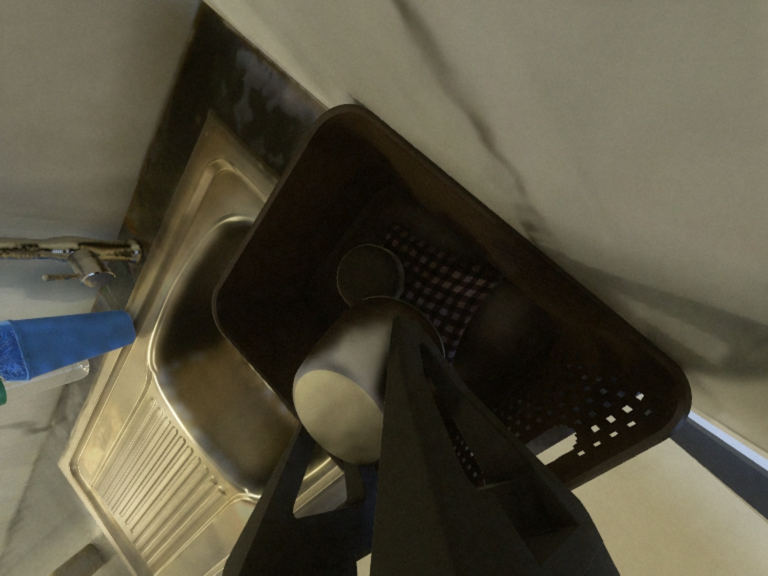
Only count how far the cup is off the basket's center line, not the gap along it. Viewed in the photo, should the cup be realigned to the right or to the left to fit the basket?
Left
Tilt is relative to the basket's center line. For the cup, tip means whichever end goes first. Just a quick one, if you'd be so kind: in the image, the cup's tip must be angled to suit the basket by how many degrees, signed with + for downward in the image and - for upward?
+9°
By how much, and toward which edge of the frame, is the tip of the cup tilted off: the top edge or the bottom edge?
9° toward the top edge
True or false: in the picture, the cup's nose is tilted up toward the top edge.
True
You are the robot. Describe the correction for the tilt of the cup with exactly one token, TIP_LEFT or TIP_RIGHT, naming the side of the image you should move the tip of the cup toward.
TIP_LEFT
